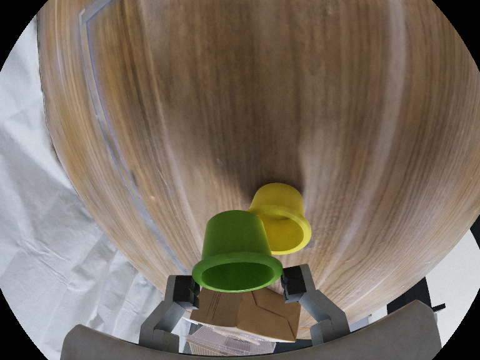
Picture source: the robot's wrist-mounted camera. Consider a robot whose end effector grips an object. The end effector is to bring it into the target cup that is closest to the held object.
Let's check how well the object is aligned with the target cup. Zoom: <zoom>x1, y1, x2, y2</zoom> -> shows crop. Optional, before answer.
<zoom>150, 160, 340, 350</zoom>
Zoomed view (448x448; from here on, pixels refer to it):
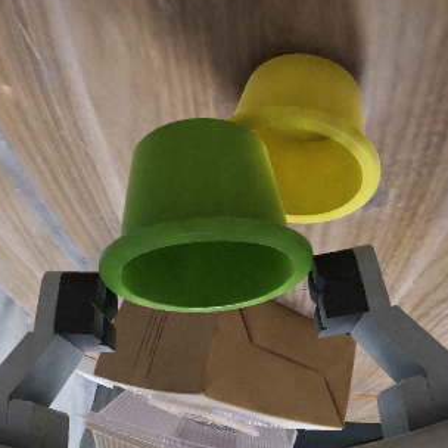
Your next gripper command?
Swing the object's back end 19 deg left and 3 deg away from the camera, pivoting on its leading end. Shift the object 26.8 mm right and 5.5 mm away from the camera. Then guide it straight in.
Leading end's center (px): (199, 163)
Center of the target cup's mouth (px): (289, 177)
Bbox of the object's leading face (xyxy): [131, 116, 267, 200]
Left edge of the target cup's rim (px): (219, 159)
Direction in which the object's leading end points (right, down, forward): [-0.07, -0.59, 0.81]
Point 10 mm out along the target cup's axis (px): (284, 204)
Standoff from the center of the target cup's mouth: 7.5 mm
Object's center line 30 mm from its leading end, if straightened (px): (165, 253)
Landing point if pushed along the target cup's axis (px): (206, 144)
